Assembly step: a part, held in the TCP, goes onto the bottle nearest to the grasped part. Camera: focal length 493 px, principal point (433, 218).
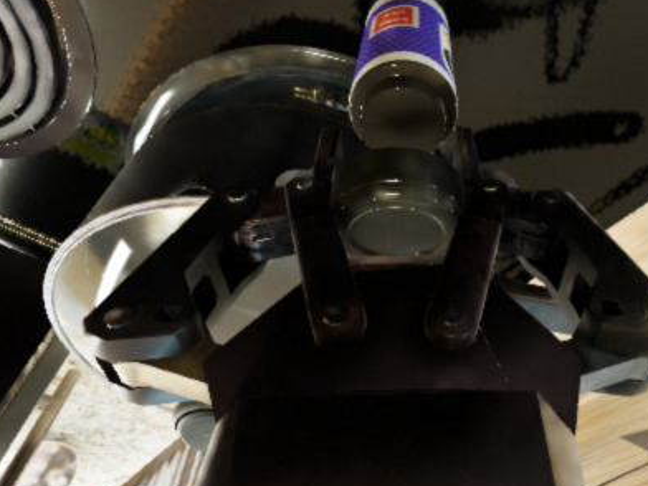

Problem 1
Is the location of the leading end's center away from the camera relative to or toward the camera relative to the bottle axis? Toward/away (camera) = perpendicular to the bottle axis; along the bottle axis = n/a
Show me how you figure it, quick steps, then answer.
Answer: Leading end at (398, 190), bottle at (402, 127)
Gap along the axis ≈ 37.7 mm
Pushed straight on, it lands at (401, 131)
Its miss has a component of 4.6 px away from the camera
Scale that way ≈ 2.22 px/mm
Offset = 4.6 / 2.22 = 2.1 mm
So: away

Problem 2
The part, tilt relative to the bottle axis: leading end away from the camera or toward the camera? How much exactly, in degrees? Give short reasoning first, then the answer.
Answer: Leading end at (398, 190)
10 mm back along its center line: (397, 214)
If it were straight, that would be at (397, 209)
The difference has a component of 6.2 px away from the camera
At about 2.37 px/mm, that's 6.2 / 2.37 = 2.6 mm
Its tail end leans asin(2.6 / 10) = 15° that way, so its leading end points toward the camera
So: toward, 15°
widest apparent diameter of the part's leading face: 131 px
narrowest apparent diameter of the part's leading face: 80 px
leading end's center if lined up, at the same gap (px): (400, 185)
